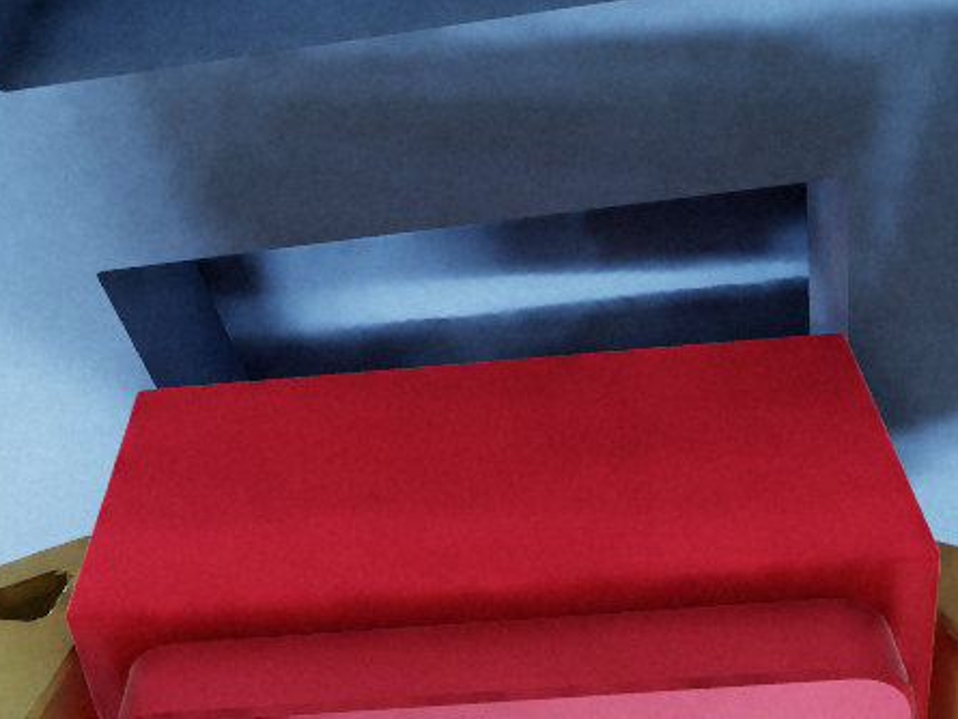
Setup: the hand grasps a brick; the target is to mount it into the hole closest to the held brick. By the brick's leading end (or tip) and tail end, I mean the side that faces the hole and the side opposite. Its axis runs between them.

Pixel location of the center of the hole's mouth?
(498, 387)
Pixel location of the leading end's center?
(504, 533)
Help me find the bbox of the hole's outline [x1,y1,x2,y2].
[94, 176, 848, 542]
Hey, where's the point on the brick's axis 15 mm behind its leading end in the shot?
(514, 715)
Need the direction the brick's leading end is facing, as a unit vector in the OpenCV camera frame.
[0.02, -0.46, 0.89]
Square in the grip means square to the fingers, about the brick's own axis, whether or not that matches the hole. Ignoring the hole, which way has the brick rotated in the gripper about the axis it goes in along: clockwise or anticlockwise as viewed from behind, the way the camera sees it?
anticlockwise
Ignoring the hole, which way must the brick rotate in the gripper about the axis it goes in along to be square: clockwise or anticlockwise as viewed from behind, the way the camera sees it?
clockwise
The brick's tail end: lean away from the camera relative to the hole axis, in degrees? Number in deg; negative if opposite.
-13
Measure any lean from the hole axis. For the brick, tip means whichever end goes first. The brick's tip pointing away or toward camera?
away
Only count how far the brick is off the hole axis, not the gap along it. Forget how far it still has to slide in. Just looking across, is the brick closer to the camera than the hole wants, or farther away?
farther away
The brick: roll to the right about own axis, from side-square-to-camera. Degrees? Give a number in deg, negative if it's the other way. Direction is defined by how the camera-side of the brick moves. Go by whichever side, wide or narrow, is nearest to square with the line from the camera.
-3
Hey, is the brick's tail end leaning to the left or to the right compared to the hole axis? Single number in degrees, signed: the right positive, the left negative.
1
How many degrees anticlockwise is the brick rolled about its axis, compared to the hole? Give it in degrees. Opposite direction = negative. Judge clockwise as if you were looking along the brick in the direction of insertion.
-5
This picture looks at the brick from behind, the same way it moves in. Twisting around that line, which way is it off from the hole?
Clockwise.
